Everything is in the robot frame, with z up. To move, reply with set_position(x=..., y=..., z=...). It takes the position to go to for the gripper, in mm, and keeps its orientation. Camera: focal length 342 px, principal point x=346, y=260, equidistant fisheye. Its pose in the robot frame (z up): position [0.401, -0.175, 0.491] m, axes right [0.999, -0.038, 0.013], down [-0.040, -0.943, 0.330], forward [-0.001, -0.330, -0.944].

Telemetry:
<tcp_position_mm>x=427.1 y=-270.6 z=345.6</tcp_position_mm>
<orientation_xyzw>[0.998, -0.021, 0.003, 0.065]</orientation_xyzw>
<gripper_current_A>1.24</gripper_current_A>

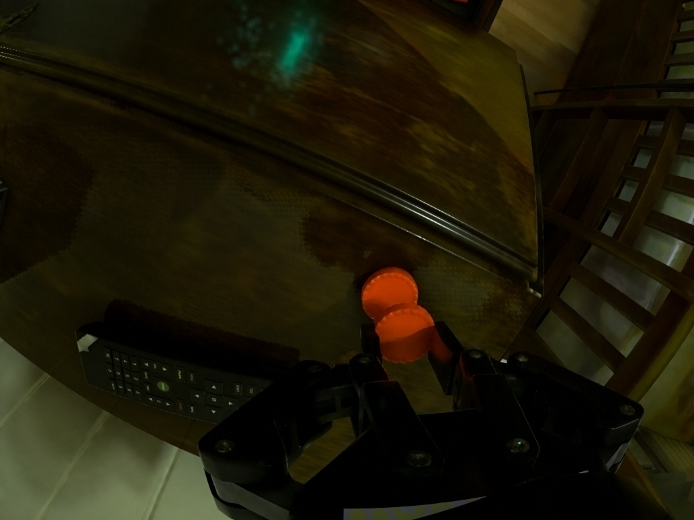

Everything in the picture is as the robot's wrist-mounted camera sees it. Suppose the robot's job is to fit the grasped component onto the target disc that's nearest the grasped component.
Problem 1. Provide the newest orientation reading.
[0.998, -0.021, 0.003, 0.065]

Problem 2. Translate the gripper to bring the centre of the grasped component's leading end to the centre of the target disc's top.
set_position(x=423.9, y=-265.1, z=320.5)
